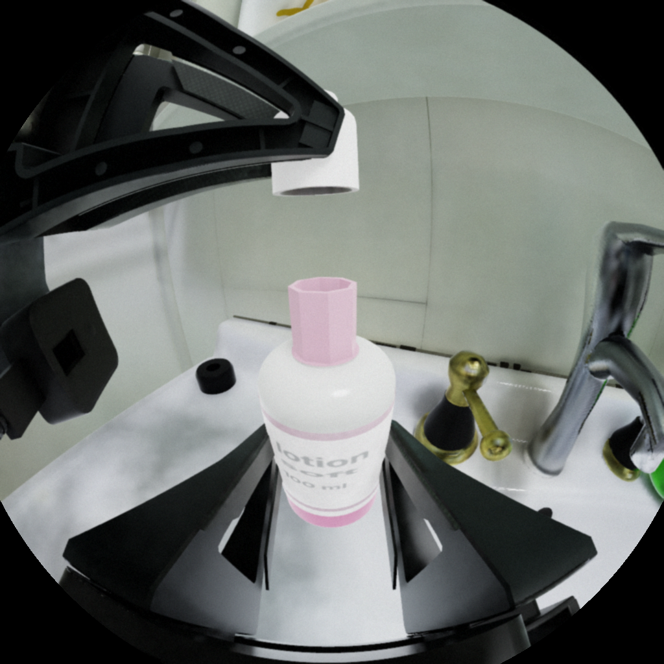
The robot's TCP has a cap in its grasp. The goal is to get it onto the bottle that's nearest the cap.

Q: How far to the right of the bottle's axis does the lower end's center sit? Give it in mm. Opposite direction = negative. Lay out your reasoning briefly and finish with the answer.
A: Lower end at [315, 191], bottle at [322, 283]
Gap along the axis ≈ 25.3 mm
Pushed straight on, it lands at [319, 278]
Its miss has a component of 2.8 px to the left
Scale that way ≈ 3.59 px/mm
Offset = 2.8 / 3.59 = 0.8 mm
=> -0.8
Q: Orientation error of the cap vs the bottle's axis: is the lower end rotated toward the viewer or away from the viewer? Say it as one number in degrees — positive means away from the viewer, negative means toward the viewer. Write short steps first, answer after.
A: If it were straight, the cap would be seen about 97° from end-on
It's seen about 96° from end-on
Its tail end leans 97 - 96 = 1° toward the viewer, so its lower end points away from the viewer
=> +1
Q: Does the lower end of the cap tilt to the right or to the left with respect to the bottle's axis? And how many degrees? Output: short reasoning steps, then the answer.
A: Lower end at [315, 191]
10 mm back along its center line: [314, 157]
If it were straight, that would be at [314, 157]
The difference has a component of 0.4 px to the left
At about 3.66 px/mm, that's 0.4 / 3.66 = 0.1 mm
Its tail end leans asin(0.1 / 10) = 1° that way, so its lower end points to the right
=> right, 1°
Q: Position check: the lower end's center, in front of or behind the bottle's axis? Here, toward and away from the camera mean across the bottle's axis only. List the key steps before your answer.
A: Lower end at [315, 191], bottle at [322, 283]
Gap along the axis ≈ 25.3 mm
Pushed straight on, it lands at [319, 278]
Its miss has a component of 5.2 px away from the viewer
Scale that way ≈ 0.8 px/mm
Offset = 5.2 / 0.8 = 6.5 mm
=> behind
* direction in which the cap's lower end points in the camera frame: [0.04, 0.90, 0.43]
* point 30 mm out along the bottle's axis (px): [318, 170]
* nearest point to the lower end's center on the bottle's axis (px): [318, 188]
